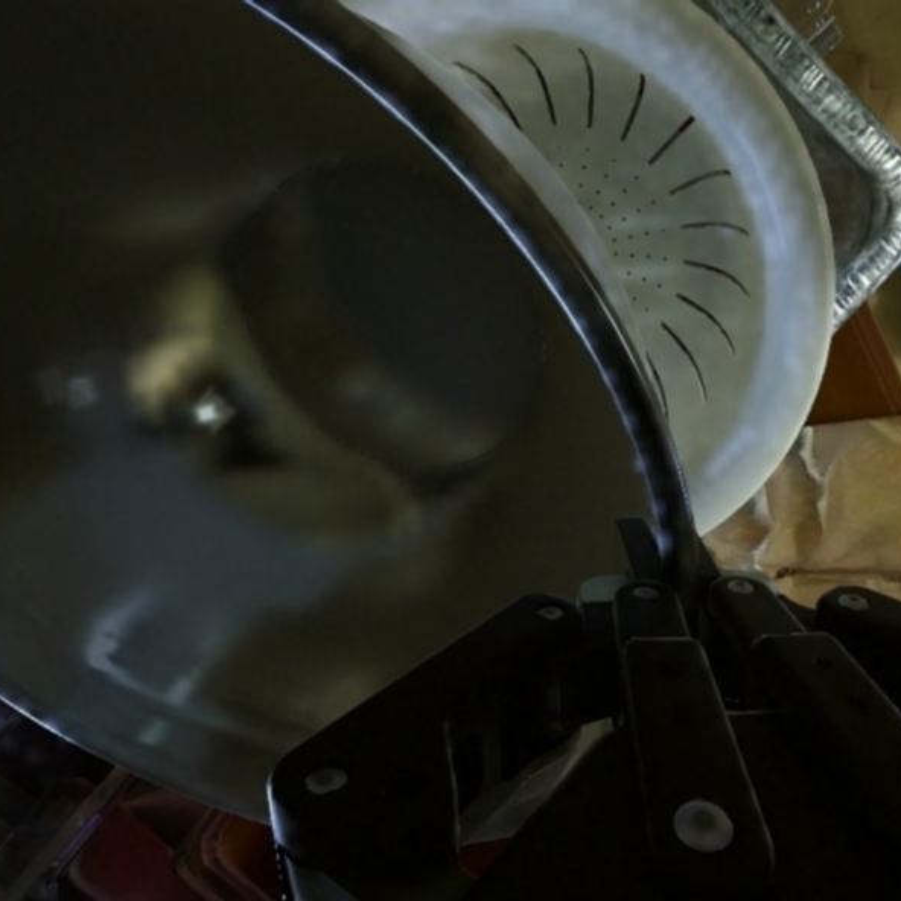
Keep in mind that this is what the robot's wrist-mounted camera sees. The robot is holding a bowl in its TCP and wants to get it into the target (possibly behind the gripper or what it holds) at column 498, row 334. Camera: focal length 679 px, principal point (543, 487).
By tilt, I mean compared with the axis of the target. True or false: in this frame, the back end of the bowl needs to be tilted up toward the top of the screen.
True
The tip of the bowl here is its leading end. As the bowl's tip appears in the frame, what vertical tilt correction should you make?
Tip tilted down
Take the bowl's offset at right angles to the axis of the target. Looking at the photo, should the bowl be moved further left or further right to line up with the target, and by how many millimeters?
Further right, 38.1 mm
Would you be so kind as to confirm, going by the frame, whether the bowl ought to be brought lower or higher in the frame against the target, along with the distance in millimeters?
Lower, 6.7 mm
